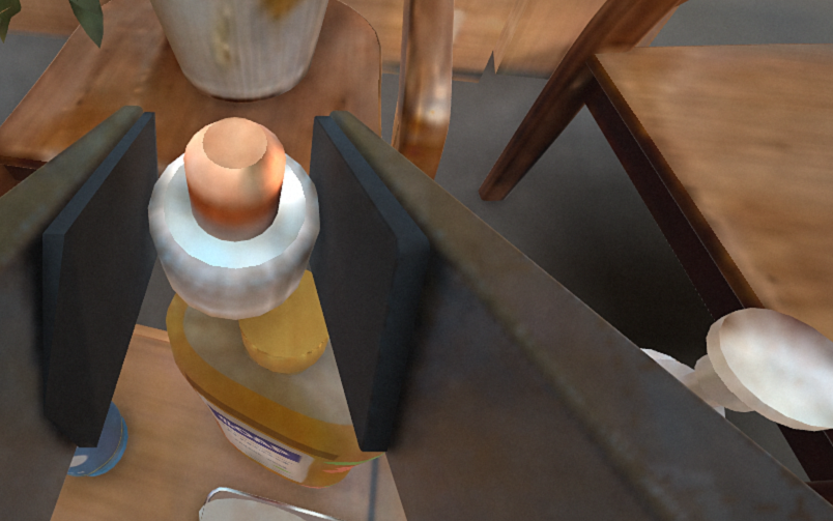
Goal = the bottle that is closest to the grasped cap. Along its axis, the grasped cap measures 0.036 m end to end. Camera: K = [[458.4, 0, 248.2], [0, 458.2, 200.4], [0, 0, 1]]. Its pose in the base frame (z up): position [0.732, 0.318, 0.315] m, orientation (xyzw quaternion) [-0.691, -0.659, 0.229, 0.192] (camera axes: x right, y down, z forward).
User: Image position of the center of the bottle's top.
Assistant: (285, 308)

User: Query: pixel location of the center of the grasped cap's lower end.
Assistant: (235, 246)

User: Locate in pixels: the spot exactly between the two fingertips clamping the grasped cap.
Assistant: (235, 180)

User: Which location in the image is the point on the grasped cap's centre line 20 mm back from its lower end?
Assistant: (235, 199)

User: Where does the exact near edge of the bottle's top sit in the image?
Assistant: (290, 357)

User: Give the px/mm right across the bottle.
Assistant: 3.9

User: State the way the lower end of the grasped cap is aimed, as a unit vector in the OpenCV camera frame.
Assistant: [-0.03, 0.50, 0.86]

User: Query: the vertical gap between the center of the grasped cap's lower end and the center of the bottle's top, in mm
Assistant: 28.7

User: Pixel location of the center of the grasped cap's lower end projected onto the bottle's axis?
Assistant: (285, 256)

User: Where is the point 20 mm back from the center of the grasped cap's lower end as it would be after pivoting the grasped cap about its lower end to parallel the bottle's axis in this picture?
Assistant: (225, 191)

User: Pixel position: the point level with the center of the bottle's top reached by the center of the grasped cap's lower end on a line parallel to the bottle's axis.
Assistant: (244, 299)

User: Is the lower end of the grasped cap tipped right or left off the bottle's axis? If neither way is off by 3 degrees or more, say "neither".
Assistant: left

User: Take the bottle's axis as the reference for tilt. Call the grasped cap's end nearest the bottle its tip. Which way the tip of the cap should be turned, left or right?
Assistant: It should be turned to the right.

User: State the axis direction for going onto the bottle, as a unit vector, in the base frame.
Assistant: [0.00, 0.00, -1.00]

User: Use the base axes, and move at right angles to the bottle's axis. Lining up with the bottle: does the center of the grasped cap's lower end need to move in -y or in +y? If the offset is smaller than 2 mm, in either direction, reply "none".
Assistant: +y

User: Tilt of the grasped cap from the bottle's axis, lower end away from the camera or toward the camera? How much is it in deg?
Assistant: 5 degrees away

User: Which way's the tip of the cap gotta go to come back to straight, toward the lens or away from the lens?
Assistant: Toward

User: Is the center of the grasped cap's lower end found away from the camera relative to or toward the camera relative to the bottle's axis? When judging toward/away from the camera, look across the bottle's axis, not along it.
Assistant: away

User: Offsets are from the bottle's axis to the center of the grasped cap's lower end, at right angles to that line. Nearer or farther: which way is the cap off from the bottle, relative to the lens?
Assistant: Farther

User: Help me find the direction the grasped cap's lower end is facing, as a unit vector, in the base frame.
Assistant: [-0.08, -0.09, -0.99]

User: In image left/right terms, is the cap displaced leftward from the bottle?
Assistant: Yes

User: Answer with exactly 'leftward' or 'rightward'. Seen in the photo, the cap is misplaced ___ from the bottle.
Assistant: leftward

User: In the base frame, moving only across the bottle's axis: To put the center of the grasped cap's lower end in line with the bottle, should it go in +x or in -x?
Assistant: +x
